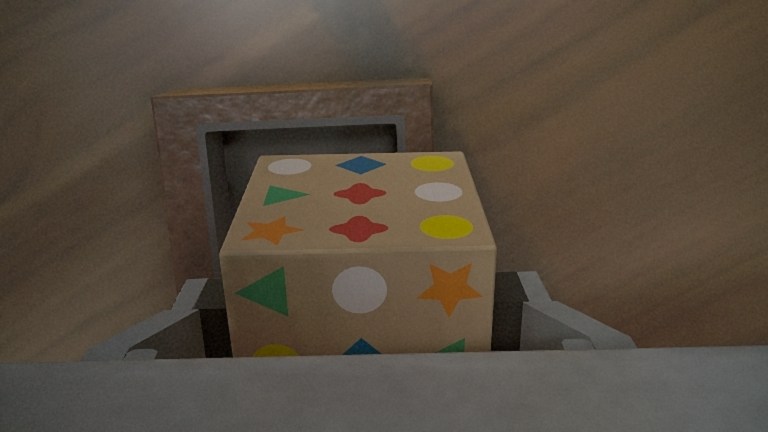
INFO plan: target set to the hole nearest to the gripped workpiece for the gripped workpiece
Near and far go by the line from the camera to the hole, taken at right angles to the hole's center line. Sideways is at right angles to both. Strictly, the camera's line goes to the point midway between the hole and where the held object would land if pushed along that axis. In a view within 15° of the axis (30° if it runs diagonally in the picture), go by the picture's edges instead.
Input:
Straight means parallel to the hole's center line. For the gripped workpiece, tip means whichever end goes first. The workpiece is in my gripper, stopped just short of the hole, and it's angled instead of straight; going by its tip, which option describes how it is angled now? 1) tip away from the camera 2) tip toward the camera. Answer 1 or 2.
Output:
2
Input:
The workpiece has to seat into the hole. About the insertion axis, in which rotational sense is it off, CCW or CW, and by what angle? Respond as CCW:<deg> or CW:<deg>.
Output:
CW:2
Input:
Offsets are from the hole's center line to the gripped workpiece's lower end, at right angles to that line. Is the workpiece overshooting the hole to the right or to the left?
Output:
right
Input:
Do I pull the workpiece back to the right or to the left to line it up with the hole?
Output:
left
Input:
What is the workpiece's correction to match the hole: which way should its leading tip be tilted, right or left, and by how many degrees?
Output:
Right, 6 degrees
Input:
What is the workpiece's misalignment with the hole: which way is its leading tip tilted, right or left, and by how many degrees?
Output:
Left, 6 degrees
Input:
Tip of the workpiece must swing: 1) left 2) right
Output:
2
